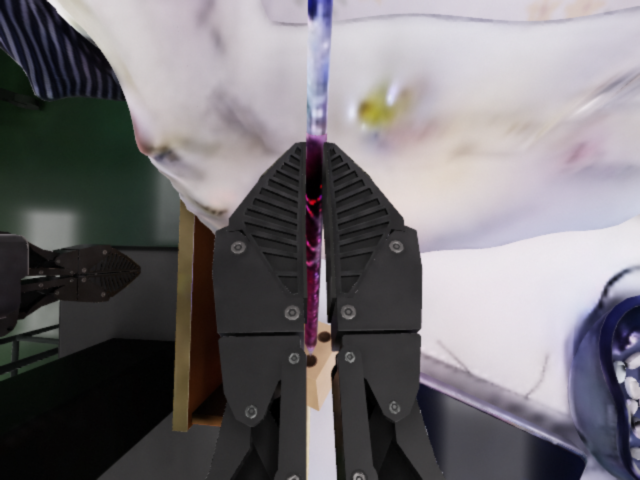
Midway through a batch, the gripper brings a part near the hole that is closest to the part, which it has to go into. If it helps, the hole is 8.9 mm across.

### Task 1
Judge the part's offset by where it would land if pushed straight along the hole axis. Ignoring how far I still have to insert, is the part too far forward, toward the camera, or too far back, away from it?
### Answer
It's too far back.
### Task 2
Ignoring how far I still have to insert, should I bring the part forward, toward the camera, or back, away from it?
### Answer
I should bring it forward.
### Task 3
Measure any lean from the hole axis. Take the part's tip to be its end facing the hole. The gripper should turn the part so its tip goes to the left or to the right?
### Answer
So the tip goes to the right.
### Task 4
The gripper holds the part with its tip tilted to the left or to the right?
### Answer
The tip is tilted to the left.
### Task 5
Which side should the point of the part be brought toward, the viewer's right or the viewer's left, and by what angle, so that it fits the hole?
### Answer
The viewer's right, 5°
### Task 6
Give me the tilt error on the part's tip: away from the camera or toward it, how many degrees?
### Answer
Away from the camera, 3°
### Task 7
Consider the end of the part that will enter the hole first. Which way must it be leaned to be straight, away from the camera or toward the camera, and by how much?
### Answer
Toward the camera, 3°
